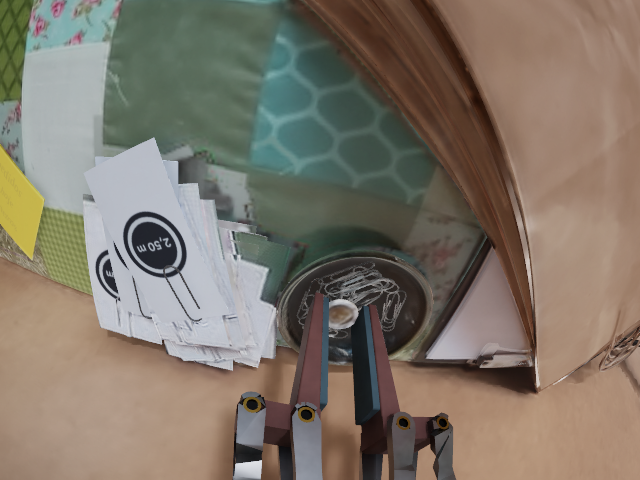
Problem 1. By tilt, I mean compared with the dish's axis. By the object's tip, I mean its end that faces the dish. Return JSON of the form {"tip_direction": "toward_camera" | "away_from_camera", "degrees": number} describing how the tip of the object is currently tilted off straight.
{"tip_direction": "away_from_camera", "degrees": 4.1}
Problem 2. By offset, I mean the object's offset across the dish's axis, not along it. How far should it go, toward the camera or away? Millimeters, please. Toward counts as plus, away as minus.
-10.0 mm
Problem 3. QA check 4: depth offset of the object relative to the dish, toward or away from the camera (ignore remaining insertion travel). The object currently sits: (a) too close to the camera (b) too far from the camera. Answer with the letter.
a
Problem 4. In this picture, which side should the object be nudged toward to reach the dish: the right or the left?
It should be nudged toward the right.
